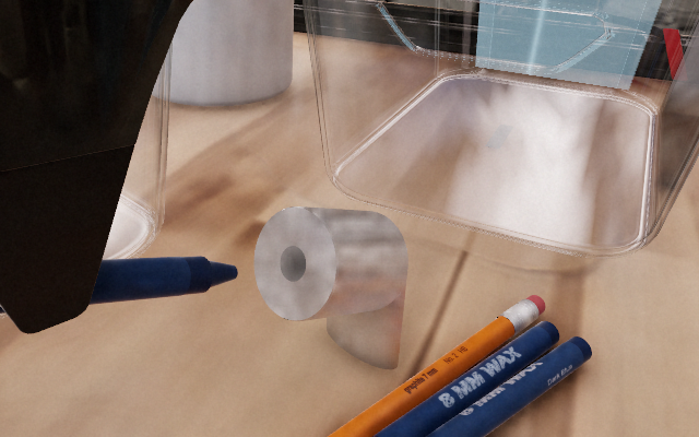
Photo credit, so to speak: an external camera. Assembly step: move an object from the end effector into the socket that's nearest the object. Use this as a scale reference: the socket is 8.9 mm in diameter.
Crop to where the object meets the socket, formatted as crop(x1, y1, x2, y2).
crop(120, 140, 340, 360)
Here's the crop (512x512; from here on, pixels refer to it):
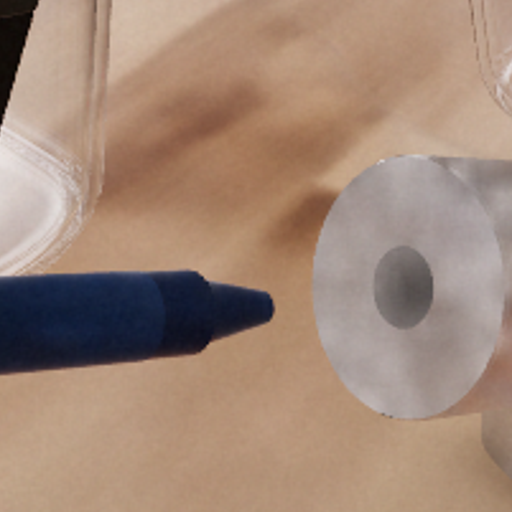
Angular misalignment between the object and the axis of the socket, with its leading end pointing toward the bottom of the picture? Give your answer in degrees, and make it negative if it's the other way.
-1
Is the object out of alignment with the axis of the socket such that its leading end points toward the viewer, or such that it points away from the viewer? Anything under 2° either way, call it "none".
none
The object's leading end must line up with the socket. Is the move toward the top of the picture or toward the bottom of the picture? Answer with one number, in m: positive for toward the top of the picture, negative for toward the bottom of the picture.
0.0014
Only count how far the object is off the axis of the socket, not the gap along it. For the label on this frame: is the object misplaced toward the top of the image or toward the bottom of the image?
Bottom
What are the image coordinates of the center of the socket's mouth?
[402, 287]
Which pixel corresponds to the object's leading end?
[266, 307]
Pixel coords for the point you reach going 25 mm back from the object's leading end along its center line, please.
[36, 323]
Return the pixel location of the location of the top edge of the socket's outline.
[401, 245]
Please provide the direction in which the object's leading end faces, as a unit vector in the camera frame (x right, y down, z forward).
[0.63, 0.01, 0.78]
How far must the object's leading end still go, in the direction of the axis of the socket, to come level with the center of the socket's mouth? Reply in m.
0.0184 m
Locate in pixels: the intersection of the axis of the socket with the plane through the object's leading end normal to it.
[272, 292]
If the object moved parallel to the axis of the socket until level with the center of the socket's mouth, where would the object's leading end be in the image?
[397, 300]
